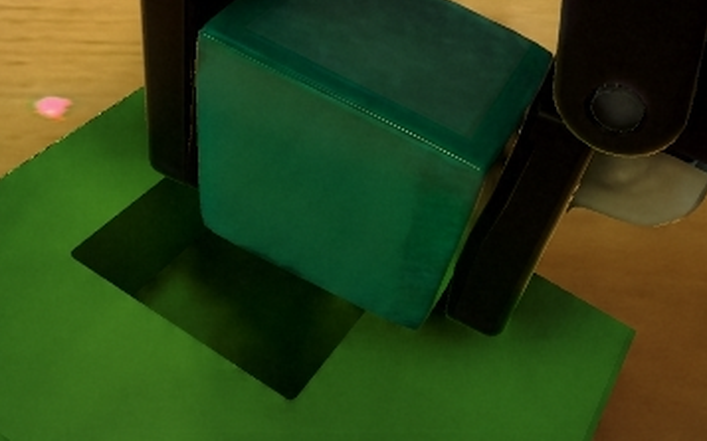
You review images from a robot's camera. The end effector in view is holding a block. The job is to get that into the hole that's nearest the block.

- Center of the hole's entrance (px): (253, 249)
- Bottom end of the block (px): (354, 214)
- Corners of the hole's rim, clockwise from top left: (65, 253), (223, 131), (417, 245), (292, 404)
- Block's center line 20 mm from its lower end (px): (377, 118)
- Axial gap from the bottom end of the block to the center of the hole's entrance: 3 mm
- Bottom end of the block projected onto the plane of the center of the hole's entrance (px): (353, 225)
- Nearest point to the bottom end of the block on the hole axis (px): (253, 237)
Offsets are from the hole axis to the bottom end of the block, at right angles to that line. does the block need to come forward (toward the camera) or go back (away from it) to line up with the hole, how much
forward, 4 mm
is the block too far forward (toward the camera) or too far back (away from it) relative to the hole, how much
too far back, 4 mm
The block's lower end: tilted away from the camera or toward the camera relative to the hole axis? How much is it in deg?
1° away
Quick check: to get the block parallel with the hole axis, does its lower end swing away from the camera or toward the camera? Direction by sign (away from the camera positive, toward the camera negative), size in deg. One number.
-1
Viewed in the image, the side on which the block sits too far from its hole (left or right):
Right
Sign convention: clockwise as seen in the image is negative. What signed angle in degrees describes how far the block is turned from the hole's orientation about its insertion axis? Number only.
6
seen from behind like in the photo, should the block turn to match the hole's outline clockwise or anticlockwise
clockwise
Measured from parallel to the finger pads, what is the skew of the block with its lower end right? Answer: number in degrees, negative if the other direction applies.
-1
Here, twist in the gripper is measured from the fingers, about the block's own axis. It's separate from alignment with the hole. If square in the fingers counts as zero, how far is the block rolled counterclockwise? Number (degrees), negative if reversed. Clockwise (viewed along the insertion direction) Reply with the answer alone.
-1
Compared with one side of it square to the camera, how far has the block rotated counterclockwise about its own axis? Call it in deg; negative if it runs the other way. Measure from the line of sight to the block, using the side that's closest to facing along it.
-20
